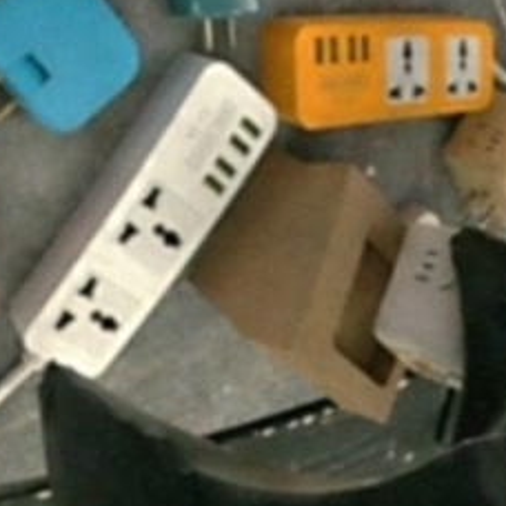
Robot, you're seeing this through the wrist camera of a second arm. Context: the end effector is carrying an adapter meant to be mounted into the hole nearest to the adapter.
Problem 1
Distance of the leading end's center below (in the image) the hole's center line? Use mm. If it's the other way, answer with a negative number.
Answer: -8
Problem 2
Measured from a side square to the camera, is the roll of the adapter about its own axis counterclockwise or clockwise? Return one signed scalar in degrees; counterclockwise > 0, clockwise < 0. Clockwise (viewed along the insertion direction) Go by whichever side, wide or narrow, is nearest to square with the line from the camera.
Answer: -16
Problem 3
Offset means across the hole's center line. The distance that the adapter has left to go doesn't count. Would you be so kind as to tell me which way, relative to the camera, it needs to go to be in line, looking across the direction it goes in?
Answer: Toward the camera
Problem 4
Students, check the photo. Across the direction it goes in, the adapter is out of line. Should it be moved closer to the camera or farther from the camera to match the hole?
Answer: Closer
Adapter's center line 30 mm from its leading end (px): [457, 310]
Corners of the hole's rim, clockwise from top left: [371, 217], [423, 276], [384, 391], [329, 345]
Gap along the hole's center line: 4 mm
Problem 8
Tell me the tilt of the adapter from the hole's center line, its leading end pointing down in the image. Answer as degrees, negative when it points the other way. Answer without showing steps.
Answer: -4
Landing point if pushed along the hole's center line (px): [403, 296]
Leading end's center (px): [410, 297]
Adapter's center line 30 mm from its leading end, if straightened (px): [458, 306]
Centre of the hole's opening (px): [381, 308]
